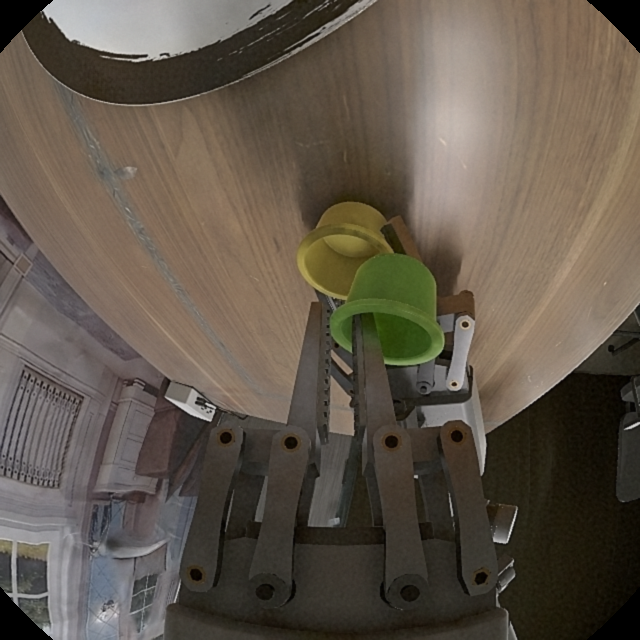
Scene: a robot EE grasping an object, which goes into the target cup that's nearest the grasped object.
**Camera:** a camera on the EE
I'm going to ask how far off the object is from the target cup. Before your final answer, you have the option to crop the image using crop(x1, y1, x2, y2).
crop(310, 140, 580, 410)
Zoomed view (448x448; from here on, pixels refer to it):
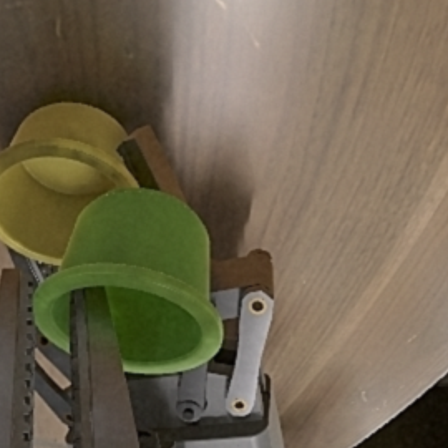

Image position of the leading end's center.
(143, 231)

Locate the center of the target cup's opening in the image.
(58, 213)

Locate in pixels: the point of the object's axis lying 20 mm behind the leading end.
(133, 287)

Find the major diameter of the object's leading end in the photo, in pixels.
122

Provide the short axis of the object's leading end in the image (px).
79

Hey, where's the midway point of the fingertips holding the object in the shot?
(52, 306)

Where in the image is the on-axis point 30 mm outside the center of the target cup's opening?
(42, 287)

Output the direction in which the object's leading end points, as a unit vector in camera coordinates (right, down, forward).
[0.28, -0.83, 0.48]

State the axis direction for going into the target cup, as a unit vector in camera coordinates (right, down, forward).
[0.21, -0.81, 0.55]

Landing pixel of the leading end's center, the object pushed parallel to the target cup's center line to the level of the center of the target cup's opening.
(144, 209)

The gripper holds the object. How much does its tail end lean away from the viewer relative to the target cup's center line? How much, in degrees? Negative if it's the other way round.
4

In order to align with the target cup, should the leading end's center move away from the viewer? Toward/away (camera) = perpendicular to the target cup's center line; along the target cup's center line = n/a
Yes
